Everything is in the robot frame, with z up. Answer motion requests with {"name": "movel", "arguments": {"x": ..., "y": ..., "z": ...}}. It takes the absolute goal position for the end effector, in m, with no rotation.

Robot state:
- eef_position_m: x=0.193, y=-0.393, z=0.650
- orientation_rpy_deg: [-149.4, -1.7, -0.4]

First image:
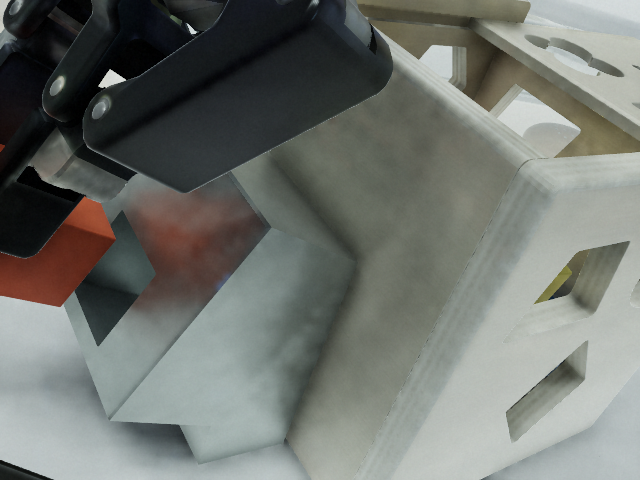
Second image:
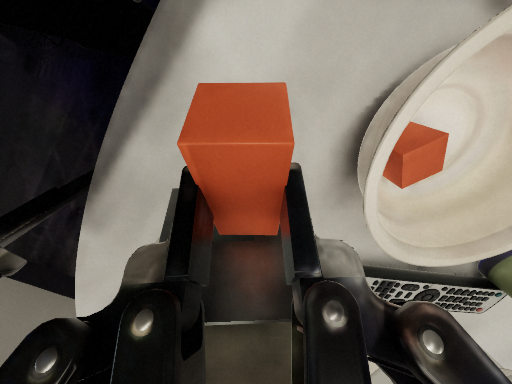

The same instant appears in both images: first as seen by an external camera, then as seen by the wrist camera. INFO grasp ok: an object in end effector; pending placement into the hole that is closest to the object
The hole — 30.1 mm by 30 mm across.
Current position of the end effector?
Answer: x=0.193, y=-0.393, z=0.650
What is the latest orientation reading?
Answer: [-149.4, -1.7, -0.4]
